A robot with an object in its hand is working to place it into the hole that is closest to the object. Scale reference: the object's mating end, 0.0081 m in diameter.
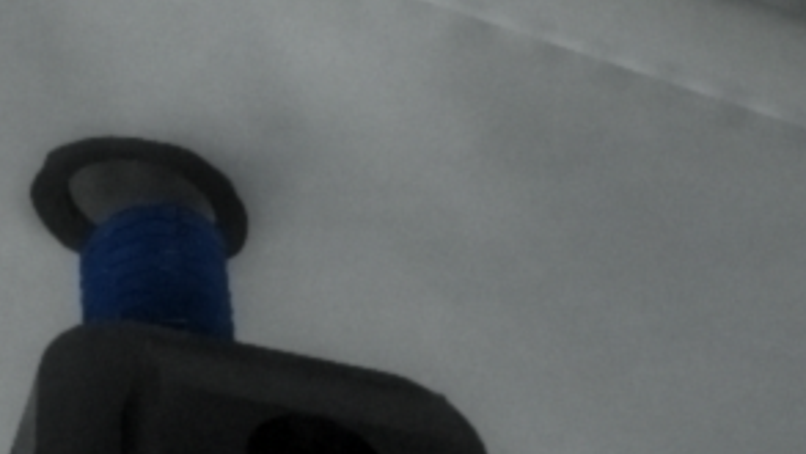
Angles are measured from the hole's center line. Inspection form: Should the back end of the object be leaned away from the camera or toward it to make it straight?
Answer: The back end should be leaned 13° away from the camera.
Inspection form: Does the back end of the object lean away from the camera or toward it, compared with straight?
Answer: The back end leans 13° toward the camera.
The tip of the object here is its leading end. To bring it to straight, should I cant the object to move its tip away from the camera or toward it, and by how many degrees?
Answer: Tip toward the camera, 13°
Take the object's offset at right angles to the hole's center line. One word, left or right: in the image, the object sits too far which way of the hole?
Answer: right
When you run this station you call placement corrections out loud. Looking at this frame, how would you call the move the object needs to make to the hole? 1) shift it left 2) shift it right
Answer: 1
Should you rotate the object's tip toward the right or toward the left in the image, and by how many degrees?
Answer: Toward the right, 14°
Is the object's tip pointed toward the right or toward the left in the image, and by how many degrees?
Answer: Toward the left, 14°
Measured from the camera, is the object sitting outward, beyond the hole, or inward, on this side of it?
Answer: Inward
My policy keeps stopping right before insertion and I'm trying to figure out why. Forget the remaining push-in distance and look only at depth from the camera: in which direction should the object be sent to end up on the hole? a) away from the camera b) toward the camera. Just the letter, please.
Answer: a
